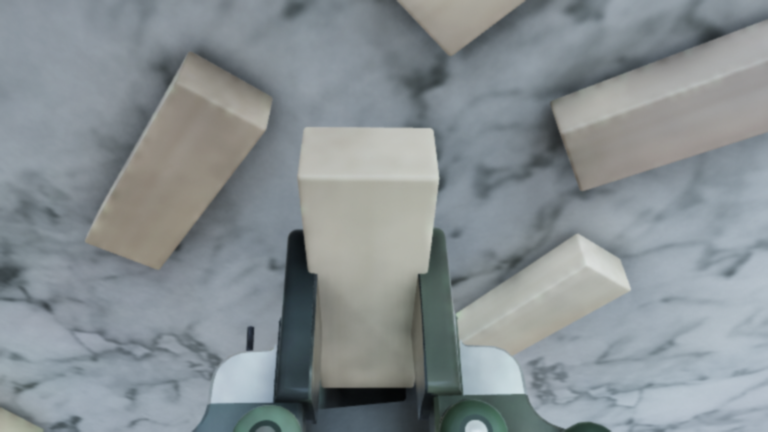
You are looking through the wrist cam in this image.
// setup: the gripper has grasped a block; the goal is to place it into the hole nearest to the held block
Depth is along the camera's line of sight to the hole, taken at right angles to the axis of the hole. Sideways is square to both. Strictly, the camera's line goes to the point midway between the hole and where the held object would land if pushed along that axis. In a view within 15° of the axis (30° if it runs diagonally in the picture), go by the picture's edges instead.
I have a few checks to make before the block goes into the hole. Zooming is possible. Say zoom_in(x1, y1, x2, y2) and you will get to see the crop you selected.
zoom_in(200, 52, 580, 432)
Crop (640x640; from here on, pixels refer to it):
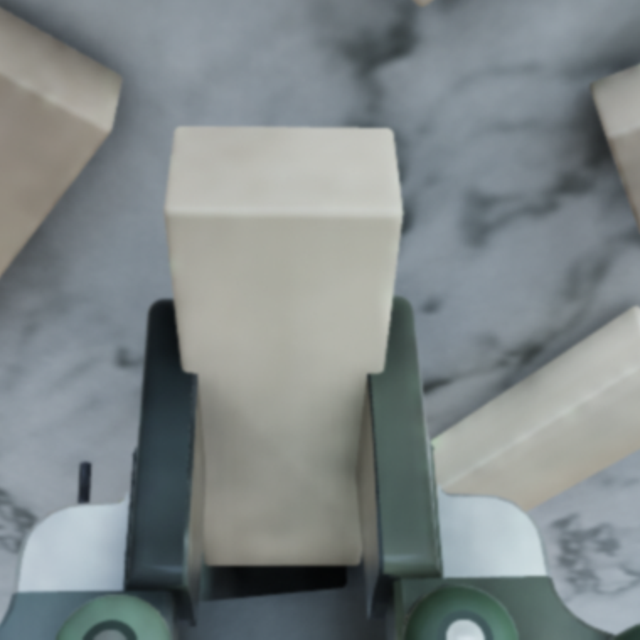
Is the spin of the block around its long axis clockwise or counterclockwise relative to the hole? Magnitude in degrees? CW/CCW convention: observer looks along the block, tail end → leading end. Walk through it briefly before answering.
Across its leading end, its midline runs from (206, 526) to (358, 526)
Matched to the hole, that would run from (206, 524) to (358, 527)
So it's rolled about 1° counterclockwise
Final answer: counterclockwise, 1 degree
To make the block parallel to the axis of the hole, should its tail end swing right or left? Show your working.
Leading end at (282, 526)
50 mm back along its center line: (283, 323)
If it were straight, that would be at (187, 336)
The difference has a component of 90.6 px right
At about 7.93 px/mm, that's 90.6 / 7.93 = 11.4 mm
Its tail end leans asin(11.4 / 50) = 13° that way, so its leading end points left
Final answer: left
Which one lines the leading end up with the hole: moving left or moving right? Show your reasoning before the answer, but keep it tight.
Leading end at (282, 526), hole at (271, 550)
Gap along the axis ≈ 6.9 mm
Pushed straight in, it lands at (292, 545)
Its miss has a component of 21.3 px right
Scale that way ≈ 6.01 px/mm
Offset = 21.3 / 6.01 = 3.5 mm
Final answer: left
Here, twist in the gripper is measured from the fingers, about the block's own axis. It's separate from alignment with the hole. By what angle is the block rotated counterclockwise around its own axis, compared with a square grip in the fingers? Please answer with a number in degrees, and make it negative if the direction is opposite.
-1
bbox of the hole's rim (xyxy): [194, 501, 347, 602]
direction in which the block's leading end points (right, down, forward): [-0.02, 0.70, 0.72]
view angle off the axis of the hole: 31 degrees
